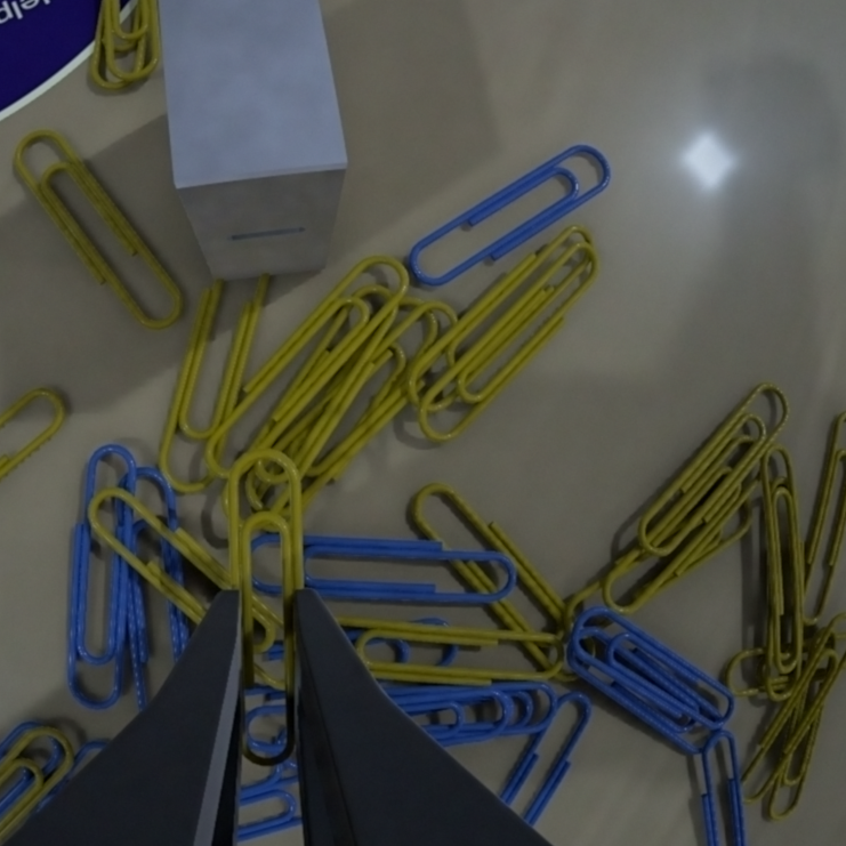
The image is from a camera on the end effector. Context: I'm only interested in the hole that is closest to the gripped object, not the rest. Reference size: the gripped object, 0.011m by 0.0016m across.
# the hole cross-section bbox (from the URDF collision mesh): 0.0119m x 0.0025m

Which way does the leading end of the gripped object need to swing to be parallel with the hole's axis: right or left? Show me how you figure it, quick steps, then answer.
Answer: Leading end at [262, 448]
50 mm back along its center line: [272, 763]
If it were straight, that would be at [299, 760]
The difference has a component of 27.3 px left
At about 6.29 px/mm, that's 27.3 / 6.29 = 4.3 mm
Its rear end leans asin(4.3 / 50) = 5° that way, so its leading end points right
So: Left
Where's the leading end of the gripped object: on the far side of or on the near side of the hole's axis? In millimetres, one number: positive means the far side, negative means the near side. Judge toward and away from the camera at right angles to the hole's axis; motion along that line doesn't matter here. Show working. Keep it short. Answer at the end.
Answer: Leading end at [262, 448], hole at [265, 233]
Gap along the axis ≈ 31.5 mm
Pushed straight in, it lands at [238, 244]
Its miss has a component of 7.7 px to the far side
Scale that way ≈ 1.97 px/mm
Offset = 7.7 / 1.97 = 3.9 mm
So: 3.9
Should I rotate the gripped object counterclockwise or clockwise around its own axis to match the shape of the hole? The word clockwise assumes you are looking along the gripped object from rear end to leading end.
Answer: Clockwise
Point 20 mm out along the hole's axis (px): [282, 365]
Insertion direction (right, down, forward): [-0.12, -0.99, 0.00]
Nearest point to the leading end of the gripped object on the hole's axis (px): [291, 444]
